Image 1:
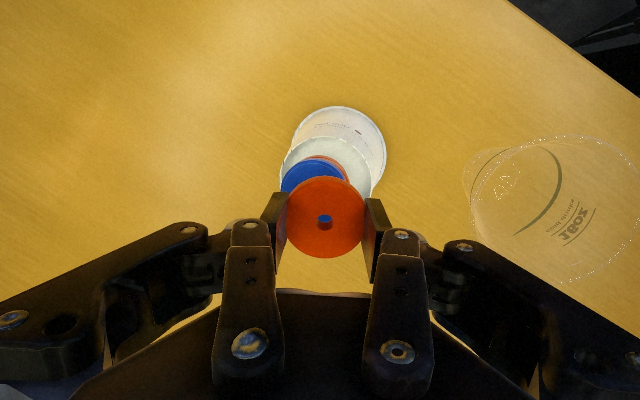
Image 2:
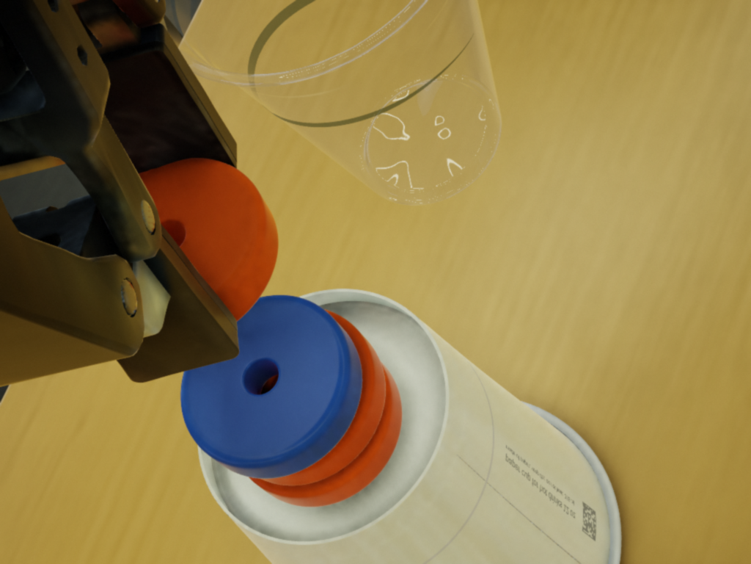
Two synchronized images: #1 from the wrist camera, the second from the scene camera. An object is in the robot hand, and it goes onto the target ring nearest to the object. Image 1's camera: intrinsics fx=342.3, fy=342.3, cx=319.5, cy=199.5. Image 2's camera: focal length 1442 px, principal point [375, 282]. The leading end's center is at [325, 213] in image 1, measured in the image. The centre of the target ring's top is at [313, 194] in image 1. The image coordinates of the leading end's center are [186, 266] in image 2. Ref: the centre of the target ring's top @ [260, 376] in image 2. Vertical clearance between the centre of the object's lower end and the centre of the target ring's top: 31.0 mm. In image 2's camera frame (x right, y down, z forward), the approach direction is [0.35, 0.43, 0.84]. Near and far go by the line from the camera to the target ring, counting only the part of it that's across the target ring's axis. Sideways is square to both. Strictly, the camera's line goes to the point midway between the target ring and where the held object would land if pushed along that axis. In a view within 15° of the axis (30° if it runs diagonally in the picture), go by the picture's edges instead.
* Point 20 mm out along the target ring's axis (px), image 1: [307, 205]
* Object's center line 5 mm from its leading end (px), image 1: [324, 218]
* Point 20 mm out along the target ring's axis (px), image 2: [216, 336]
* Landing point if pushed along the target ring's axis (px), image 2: [255, 332]
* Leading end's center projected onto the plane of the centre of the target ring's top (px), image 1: [331, 195]
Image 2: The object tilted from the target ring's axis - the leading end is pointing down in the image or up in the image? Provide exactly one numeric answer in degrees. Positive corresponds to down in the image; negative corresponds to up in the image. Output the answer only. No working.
7
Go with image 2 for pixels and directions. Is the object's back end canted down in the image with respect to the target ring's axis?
No
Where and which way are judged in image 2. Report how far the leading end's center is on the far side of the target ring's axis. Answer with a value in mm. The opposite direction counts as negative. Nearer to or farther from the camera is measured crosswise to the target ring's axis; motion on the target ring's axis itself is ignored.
8
